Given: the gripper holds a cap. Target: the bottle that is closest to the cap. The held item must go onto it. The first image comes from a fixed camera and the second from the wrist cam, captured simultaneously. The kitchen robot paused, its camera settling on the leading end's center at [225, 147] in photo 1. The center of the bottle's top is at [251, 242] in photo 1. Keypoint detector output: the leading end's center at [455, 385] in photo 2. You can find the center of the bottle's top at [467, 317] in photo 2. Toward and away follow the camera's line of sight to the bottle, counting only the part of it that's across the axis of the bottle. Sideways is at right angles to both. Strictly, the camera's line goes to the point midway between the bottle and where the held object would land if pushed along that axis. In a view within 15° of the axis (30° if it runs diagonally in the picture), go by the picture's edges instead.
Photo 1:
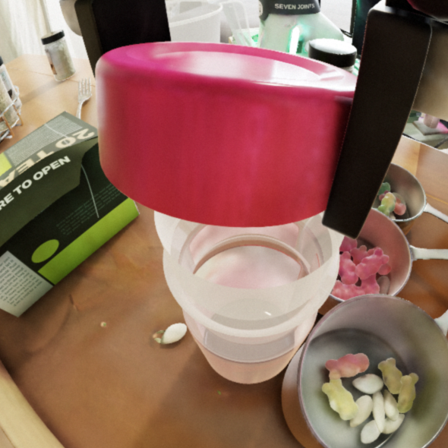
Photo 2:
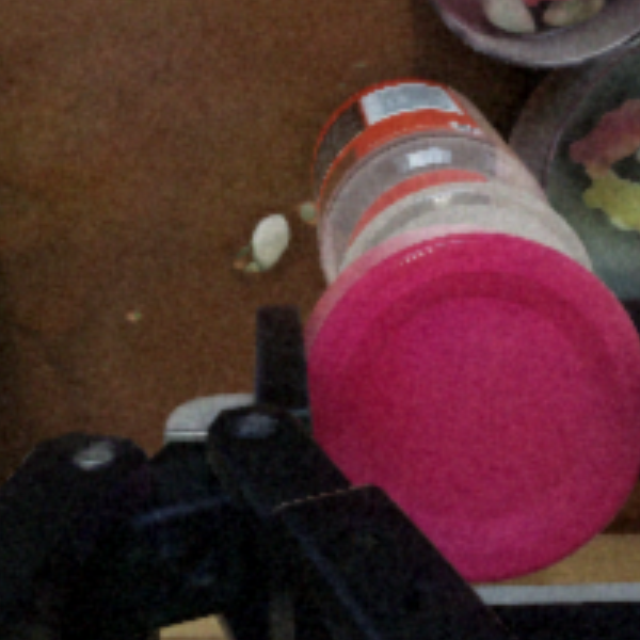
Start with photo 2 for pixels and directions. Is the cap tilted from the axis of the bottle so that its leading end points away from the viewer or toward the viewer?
Away

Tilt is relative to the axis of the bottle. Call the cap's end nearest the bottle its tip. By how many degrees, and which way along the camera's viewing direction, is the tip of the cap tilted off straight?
15° away from the camera

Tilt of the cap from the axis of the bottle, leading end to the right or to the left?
Left

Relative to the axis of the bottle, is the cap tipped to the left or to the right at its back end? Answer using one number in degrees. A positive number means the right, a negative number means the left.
7

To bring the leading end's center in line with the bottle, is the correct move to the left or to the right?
Right

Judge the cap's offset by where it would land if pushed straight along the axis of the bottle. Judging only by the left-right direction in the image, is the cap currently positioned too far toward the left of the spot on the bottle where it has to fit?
Yes

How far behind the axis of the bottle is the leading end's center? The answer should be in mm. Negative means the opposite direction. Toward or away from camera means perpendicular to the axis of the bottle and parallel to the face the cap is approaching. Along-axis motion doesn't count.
-3.5

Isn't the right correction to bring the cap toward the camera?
No

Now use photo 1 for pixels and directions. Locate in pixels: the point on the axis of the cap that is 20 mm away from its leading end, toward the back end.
[235, 54]

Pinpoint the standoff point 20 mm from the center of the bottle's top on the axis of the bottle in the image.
[251, 193]

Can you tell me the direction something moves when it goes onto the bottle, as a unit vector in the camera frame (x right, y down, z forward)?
[0.09, 0.70, 0.70]

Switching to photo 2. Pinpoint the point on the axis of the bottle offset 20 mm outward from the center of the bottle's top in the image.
[487, 364]

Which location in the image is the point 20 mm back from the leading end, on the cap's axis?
[480, 412]

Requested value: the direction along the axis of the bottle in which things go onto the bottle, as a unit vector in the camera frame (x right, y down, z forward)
[-0.01, -0.33, 0.94]

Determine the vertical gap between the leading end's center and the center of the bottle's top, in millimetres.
29.5 mm

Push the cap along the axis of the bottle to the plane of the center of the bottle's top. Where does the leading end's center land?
[430, 312]

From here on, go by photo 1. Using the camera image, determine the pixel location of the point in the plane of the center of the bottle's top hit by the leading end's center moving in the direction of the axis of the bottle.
[232, 229]

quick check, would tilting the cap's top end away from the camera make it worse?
yes

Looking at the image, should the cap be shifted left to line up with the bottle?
No

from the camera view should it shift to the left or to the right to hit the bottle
to the right
